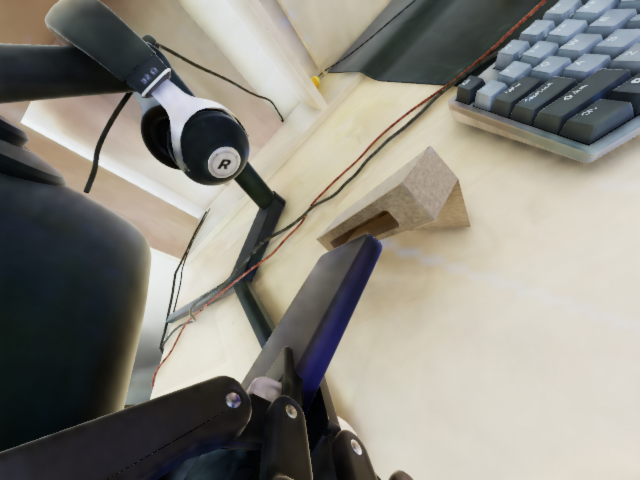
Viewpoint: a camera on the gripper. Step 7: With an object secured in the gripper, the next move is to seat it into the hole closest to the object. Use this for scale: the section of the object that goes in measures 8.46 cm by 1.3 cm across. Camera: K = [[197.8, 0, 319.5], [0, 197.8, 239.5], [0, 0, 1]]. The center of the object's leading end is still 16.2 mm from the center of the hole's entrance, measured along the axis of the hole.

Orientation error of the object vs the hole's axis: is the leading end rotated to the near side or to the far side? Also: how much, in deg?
3° to the near side
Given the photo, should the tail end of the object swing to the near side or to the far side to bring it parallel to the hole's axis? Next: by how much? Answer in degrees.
3° to the near side
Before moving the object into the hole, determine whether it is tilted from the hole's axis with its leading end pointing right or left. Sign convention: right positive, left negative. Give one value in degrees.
-8
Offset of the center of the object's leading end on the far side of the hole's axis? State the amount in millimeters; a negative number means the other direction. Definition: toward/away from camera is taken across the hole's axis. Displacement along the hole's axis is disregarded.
-1.6
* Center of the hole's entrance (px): [356, 235]
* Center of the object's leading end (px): [346, 248]
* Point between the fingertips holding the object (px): [294, 372]
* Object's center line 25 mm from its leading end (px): [331, 275]
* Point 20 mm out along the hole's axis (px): [342, 252]
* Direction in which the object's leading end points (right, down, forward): [0.50, -0.77, 0.40]
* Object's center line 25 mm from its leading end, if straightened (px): [327, 272]
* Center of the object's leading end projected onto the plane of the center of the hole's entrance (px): [357, 234]
